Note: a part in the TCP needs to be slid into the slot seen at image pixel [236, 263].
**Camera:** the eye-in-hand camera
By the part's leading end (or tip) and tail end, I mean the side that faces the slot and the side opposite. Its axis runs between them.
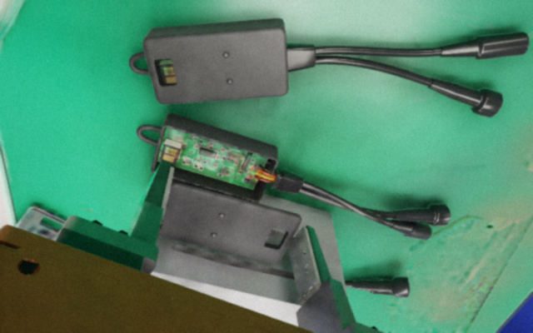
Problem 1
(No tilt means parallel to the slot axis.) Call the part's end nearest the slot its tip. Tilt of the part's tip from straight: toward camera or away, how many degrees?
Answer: Toward, 3°
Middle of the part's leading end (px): (217, 249)
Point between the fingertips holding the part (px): (235, 209)
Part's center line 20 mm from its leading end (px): (229, 222)
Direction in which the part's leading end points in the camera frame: [-0.35, 0.79, 0.51]
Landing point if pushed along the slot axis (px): (216, 253)
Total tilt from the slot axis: 3°
